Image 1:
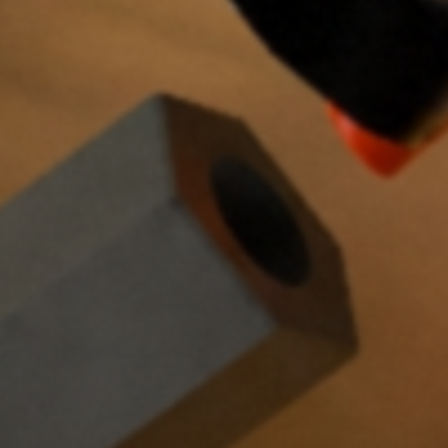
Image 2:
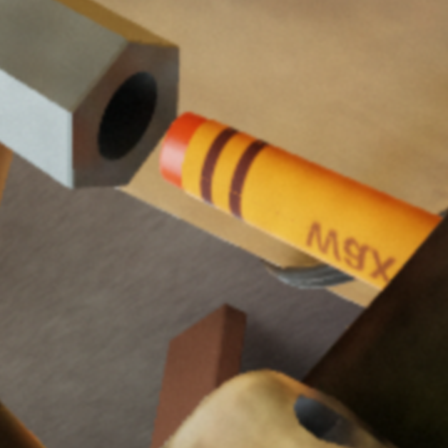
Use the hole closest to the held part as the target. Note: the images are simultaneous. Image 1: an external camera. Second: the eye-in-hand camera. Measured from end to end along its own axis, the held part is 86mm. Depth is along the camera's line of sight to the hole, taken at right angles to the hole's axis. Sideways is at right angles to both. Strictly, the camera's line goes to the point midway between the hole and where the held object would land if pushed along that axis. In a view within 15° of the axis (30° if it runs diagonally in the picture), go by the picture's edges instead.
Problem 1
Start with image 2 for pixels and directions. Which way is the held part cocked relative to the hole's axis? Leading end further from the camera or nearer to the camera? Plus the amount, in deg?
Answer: further, 7.5°
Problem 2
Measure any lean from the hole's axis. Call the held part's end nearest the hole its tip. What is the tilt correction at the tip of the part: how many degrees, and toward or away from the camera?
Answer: 7.5° toward the camera
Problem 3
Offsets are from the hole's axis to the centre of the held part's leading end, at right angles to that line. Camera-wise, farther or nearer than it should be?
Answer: Nearer
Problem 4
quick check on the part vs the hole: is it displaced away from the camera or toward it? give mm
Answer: toward the camera, 0.6 mm
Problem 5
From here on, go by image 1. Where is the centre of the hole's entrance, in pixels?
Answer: (260,221)
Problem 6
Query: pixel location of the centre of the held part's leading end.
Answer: (355,140)
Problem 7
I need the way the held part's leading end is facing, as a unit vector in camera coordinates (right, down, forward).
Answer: [-0.71, 0.66, 0.23]
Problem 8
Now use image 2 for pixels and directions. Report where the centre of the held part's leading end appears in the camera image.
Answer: (176,145)
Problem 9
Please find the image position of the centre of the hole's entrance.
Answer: (128,116)
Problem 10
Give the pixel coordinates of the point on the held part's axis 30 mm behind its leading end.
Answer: (377,237)
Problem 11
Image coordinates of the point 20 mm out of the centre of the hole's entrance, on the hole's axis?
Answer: (249,188)
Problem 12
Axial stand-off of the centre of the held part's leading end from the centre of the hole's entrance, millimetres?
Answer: 8.7 mm
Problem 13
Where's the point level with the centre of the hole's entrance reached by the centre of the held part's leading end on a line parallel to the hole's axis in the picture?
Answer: (125,114)
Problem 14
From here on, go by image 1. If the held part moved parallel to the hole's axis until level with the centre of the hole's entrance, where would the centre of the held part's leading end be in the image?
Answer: (255,213)
